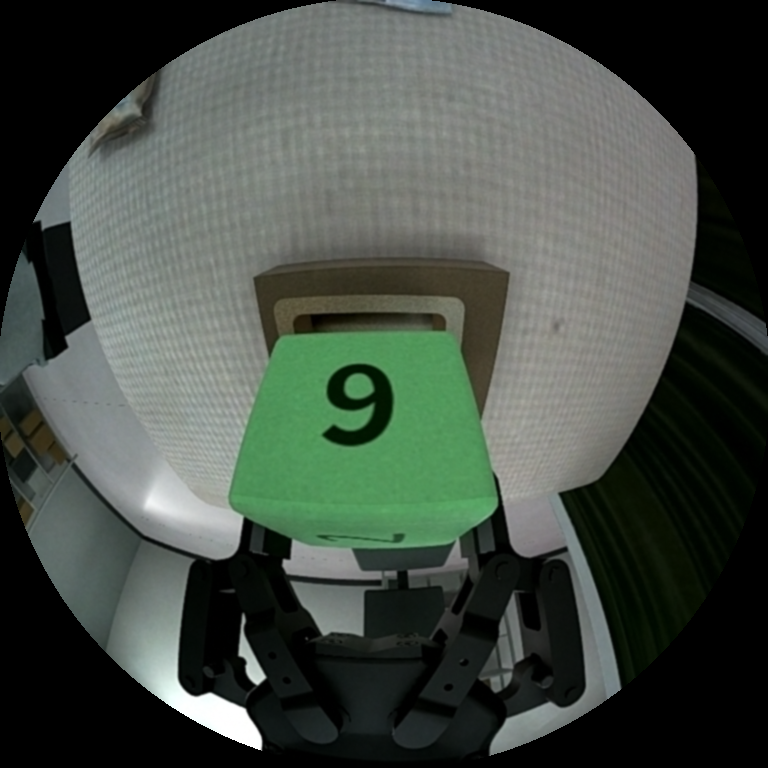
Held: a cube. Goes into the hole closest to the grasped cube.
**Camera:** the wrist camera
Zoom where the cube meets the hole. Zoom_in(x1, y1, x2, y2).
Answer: zoom_in(130, 200, 570, 640)
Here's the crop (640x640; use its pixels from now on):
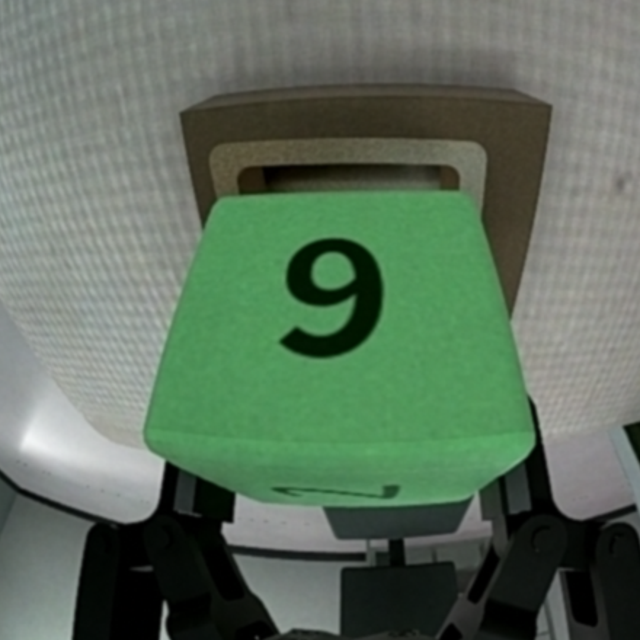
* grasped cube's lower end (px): (351, 270)
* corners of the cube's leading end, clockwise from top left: (216, 194), (475, 184), (446, 323), (269, 328)
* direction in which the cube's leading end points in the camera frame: [-0.02, -0.76, 0.65]
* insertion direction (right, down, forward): [-0.02, -0.55, 0.83]
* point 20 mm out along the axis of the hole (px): (351, 290)
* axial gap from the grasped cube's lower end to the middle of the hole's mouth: 16.5 mm
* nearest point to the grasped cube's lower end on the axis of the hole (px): (351, 283)
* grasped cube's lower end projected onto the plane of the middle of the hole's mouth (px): (352, 245)
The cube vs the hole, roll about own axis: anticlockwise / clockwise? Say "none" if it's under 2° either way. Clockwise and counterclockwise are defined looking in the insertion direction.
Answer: none
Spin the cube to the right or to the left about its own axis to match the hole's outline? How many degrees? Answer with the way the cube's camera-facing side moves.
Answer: right, 1.2°
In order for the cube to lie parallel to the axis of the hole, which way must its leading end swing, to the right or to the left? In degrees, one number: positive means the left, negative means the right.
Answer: -0.7
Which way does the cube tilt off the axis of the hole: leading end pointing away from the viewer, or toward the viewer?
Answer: toward
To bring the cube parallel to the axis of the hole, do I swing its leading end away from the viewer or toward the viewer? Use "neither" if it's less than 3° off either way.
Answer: away
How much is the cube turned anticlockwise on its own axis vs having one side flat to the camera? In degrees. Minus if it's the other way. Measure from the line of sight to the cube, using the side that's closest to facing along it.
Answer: 4.5
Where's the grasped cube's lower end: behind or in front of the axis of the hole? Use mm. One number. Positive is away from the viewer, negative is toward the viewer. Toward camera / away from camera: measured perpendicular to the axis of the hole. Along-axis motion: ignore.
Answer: -5.5
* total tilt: 15.7°
